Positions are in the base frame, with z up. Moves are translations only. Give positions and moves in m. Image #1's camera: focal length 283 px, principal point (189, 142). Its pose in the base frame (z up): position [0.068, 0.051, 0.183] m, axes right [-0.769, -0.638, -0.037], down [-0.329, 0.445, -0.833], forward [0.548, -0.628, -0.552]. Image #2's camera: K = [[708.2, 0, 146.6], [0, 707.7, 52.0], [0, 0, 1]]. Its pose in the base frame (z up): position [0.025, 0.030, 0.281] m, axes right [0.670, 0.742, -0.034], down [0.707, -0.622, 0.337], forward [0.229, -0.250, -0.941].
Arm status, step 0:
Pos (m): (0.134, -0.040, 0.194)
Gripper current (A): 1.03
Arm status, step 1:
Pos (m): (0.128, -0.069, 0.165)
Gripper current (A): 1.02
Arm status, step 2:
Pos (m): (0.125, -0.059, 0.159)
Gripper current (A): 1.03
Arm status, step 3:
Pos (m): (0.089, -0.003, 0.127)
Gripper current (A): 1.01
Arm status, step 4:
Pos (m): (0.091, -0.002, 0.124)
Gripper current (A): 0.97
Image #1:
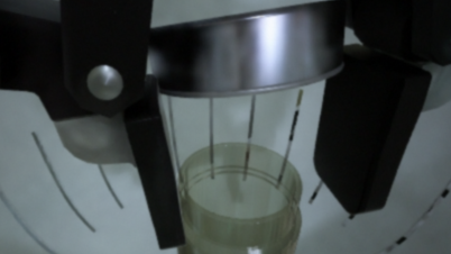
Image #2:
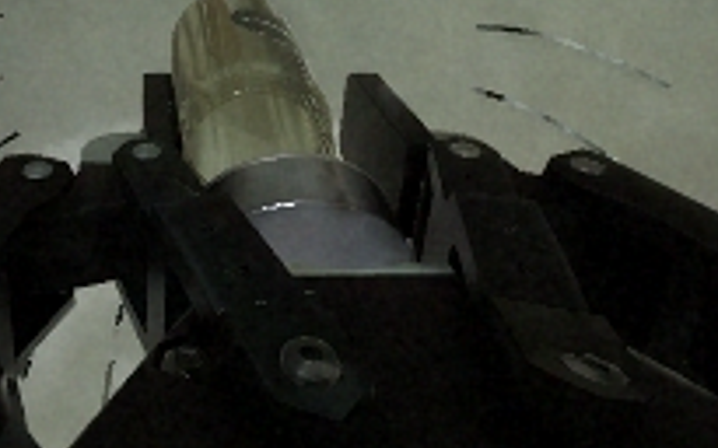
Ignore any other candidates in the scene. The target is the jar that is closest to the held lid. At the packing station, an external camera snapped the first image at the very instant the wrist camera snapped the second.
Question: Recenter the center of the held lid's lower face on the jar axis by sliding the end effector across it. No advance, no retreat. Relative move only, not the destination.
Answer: (0.000, -0.001, 0.000)
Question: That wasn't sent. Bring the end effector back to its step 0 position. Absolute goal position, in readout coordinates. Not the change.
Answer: (0.134, -0.040, 0.194)
